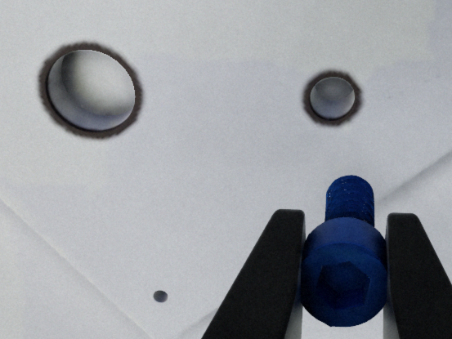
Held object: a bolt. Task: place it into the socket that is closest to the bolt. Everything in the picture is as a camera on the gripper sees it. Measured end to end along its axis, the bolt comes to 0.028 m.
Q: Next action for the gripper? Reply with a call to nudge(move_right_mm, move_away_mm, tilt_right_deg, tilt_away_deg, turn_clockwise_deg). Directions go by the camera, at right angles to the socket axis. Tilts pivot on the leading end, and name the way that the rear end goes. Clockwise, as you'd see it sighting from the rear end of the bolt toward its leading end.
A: nudge(-5.1, -2.4, 0, 5, 0)
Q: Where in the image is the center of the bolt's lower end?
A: [350, 195]
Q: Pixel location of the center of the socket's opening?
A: [332, 99]
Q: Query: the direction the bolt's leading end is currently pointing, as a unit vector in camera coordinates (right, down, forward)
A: [0.03, -0.29, 0.96]
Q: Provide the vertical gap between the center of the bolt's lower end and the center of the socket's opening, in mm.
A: 33
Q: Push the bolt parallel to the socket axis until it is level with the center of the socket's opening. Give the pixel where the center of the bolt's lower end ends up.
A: [356, 112]
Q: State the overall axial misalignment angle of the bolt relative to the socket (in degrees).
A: 5.5
